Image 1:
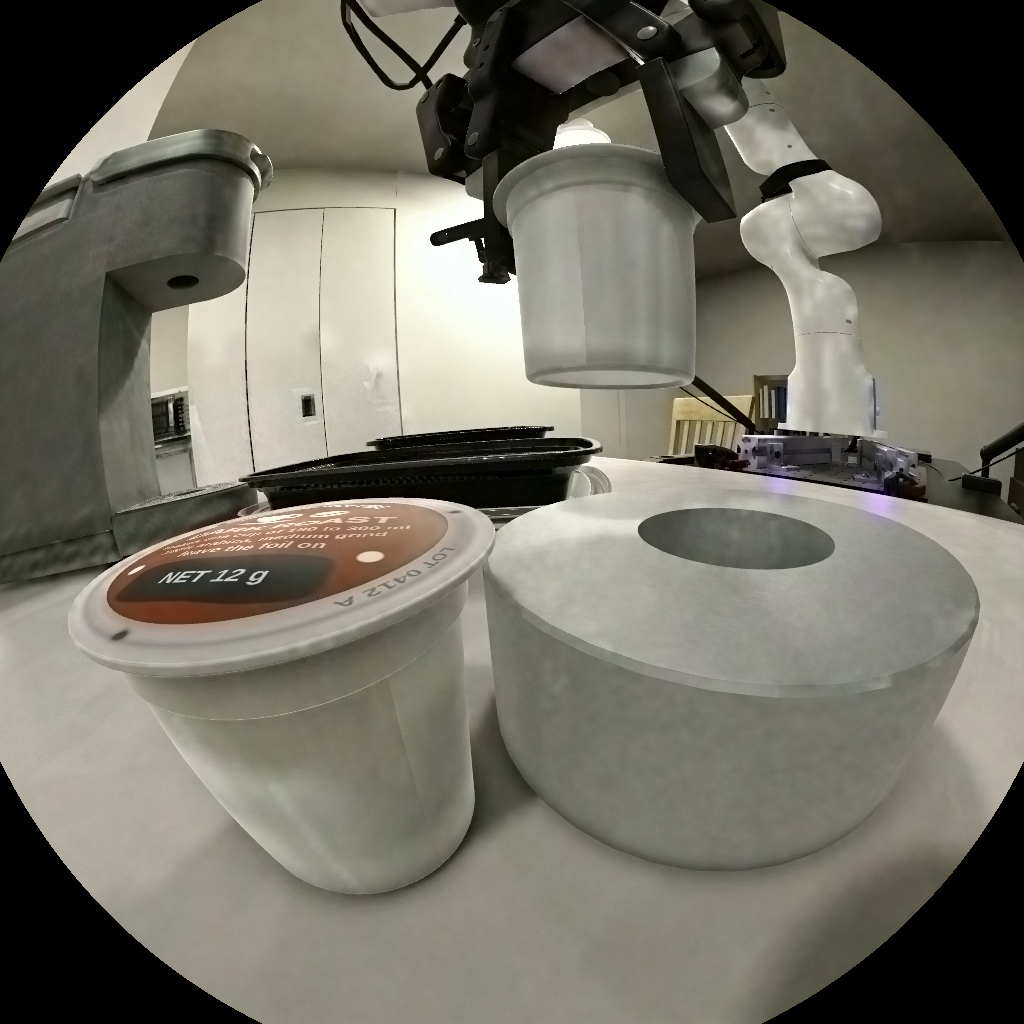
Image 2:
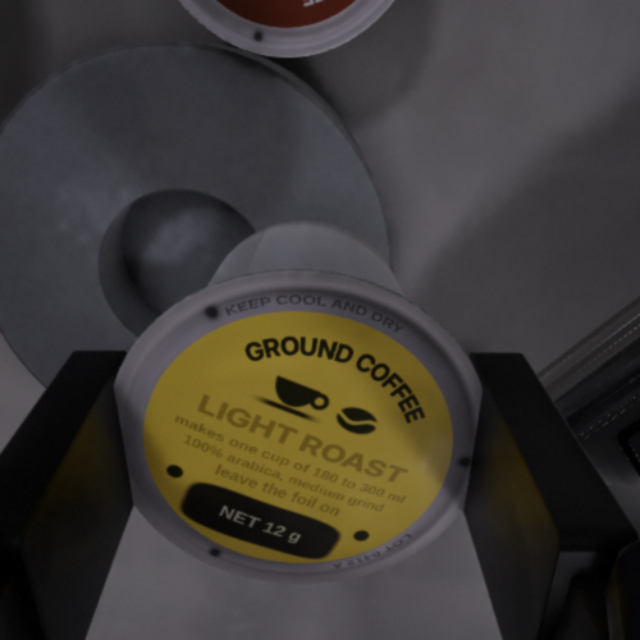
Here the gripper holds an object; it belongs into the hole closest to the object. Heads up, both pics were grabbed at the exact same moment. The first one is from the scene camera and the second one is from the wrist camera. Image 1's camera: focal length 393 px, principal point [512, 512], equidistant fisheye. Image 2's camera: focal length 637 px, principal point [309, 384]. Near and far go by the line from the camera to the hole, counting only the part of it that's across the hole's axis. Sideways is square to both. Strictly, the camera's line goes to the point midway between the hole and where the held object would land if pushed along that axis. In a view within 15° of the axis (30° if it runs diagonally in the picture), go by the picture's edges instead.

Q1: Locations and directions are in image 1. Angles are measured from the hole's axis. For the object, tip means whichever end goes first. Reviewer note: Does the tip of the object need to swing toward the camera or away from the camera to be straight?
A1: The tip needs to swing 2° away from the camera.

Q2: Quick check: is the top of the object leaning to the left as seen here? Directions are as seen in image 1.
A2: No.

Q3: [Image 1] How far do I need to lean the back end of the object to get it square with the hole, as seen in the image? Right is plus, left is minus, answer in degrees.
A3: -2°

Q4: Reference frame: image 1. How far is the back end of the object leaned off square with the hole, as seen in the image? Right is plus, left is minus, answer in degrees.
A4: 2°

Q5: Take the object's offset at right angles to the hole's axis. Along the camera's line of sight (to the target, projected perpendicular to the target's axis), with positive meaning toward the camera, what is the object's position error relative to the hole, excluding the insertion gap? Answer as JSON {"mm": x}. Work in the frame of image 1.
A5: {"mm": -9.9}

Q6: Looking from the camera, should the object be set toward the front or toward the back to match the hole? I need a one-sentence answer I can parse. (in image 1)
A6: It should be set toward the front.

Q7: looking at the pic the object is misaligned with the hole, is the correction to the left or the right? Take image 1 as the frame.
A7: to the right

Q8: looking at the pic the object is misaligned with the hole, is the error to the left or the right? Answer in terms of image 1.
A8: to the left

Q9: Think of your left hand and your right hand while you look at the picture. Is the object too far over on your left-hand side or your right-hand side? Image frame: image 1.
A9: It's too far over on the left-hand side.
